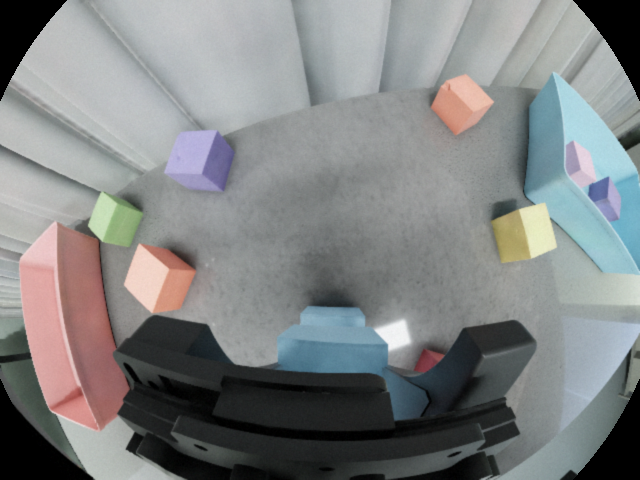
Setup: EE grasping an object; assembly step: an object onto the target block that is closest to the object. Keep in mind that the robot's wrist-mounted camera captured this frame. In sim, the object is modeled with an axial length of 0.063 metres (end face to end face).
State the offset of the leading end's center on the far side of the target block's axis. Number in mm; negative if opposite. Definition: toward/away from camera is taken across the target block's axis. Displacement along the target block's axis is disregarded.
0.9

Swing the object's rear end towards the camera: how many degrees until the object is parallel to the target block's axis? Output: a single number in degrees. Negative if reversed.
-4
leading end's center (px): (331, 361)
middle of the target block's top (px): (331, 348)
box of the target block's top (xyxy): [299, 313, 365, 379]
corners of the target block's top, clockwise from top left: (300, 313), (365, 314), (362, 379), (299, 377)
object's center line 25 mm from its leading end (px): (330, 371)
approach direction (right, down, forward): [0.06, 0.15, 0.99]
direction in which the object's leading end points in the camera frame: [0.06, 0.22, 0.97]
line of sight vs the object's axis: 16°

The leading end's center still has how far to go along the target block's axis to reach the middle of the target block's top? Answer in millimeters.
Can't tell exactly at this size: roughly 24 to 48 mm. A closer look would settle it.
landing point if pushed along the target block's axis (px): (331, 349)
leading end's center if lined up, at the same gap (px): (331, 360)
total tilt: 4°
